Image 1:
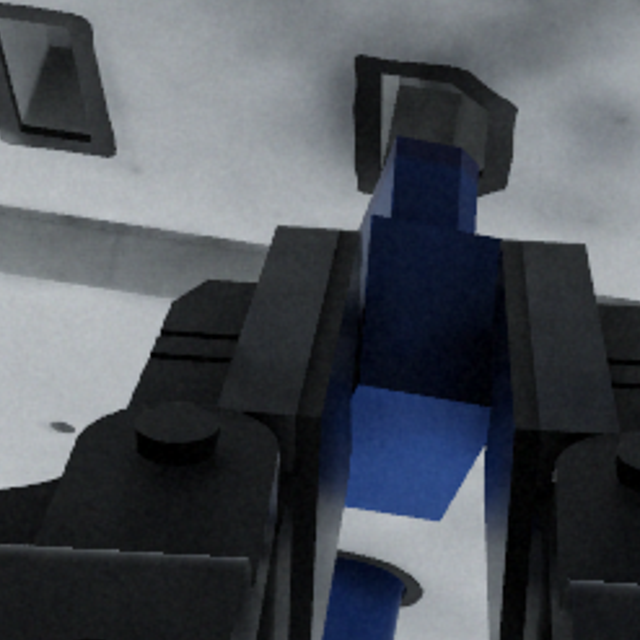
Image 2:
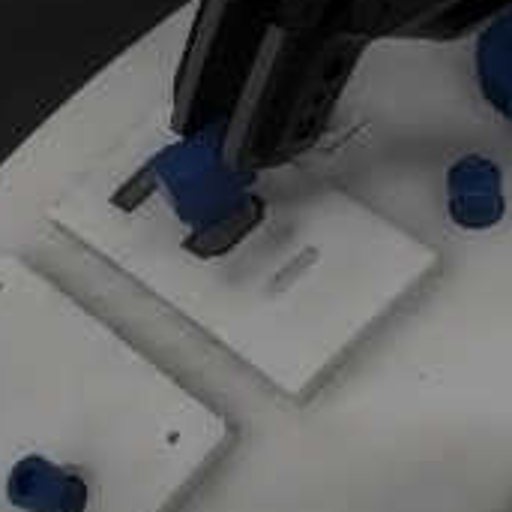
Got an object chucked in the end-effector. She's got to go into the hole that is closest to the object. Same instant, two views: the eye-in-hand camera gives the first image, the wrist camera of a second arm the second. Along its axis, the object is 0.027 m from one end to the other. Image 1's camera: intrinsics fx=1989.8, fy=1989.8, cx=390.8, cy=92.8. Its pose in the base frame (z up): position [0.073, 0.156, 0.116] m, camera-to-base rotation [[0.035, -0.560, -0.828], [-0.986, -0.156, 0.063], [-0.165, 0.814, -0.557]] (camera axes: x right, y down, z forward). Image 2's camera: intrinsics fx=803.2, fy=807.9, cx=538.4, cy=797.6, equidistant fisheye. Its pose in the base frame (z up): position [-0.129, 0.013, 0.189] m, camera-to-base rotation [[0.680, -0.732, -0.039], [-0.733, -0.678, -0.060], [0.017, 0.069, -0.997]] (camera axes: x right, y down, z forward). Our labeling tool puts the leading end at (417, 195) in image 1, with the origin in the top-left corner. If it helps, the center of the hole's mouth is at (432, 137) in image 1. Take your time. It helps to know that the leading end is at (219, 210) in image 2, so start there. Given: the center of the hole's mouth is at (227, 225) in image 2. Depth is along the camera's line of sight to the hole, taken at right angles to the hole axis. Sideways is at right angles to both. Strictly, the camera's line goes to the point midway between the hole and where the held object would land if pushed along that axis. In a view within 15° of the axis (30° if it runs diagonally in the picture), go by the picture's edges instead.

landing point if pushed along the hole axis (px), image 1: (429, 135)
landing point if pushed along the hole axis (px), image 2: (227, 224)
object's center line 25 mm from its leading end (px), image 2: (197, 153)
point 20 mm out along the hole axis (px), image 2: (202, 182)
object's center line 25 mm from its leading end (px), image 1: (402, 440)
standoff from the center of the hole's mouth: 6.6 mm

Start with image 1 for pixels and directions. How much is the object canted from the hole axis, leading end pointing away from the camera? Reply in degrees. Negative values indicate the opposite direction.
4

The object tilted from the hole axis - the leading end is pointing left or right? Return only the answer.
left

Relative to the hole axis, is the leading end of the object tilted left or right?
left
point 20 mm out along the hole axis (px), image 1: (397, 326)

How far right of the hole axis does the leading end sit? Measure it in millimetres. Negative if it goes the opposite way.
-0.3
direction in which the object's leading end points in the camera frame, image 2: [-0.14, -0.09, 0.99]
